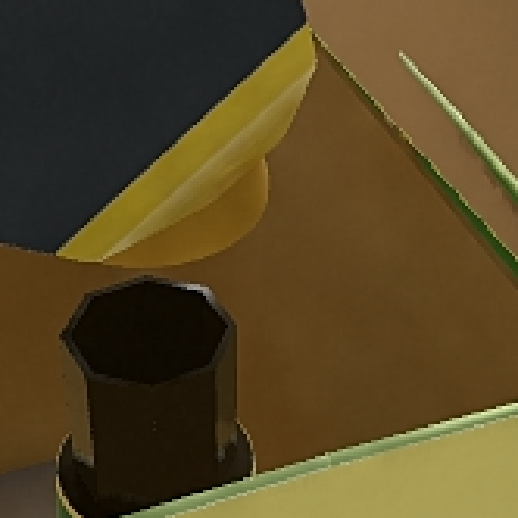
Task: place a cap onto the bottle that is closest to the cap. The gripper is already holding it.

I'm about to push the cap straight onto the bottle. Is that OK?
No. Swing the cap's upper end 3° right, pivoting on its bottom. Shift the cap 2.0 mm left. Then push it straight on.
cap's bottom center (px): (156, 196)
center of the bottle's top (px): (149, 330)
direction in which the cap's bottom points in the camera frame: [0.01, 0.78, 0.62]
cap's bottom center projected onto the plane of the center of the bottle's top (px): (161, 327)
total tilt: 3°
